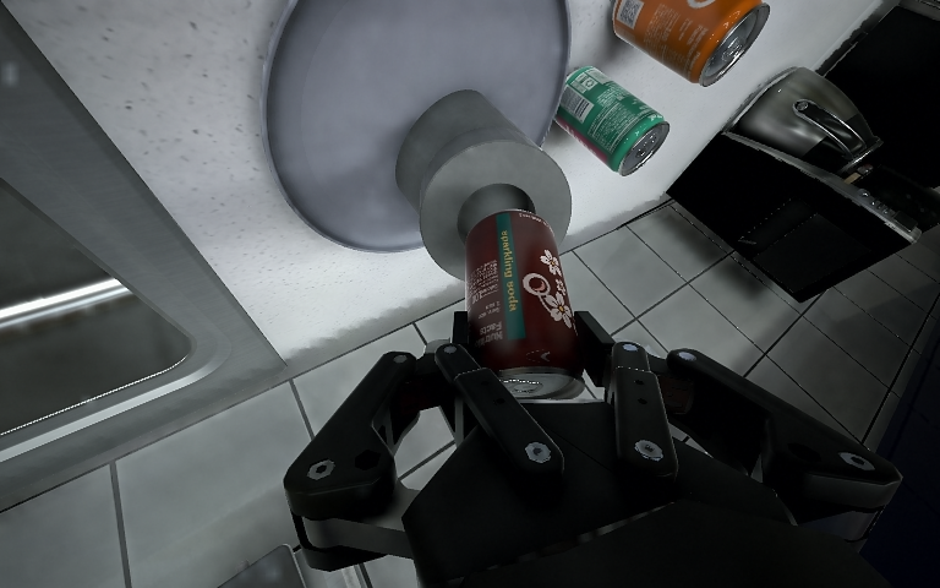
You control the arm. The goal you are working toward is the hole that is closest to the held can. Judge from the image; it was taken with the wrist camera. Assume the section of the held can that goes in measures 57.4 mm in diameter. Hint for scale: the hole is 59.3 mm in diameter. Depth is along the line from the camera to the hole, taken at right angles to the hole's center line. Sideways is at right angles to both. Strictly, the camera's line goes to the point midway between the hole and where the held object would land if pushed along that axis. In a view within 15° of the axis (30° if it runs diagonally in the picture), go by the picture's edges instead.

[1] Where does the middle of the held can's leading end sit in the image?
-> (508, 236)
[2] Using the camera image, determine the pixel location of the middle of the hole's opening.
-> (496, 223)
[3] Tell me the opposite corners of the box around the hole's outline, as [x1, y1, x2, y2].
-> [457, 183, 535, 257]
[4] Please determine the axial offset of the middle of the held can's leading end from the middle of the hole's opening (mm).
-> 30.0 mm
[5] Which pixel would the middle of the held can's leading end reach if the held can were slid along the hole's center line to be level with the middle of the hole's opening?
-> (499, 217)
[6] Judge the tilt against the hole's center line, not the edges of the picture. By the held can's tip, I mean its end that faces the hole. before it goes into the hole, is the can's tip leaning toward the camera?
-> yes
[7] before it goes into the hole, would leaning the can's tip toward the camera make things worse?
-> yes
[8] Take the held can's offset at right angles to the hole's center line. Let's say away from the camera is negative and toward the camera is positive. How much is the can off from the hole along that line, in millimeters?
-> +3.5 mm
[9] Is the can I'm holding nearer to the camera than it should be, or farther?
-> It's nearer than it should be.
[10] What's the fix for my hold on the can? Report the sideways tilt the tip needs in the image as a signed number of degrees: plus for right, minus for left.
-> -12°
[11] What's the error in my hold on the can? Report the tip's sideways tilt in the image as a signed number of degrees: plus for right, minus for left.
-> 12°
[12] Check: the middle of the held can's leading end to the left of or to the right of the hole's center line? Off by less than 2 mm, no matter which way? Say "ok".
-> right
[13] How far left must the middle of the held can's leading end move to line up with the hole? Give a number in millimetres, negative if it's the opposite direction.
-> 3.7
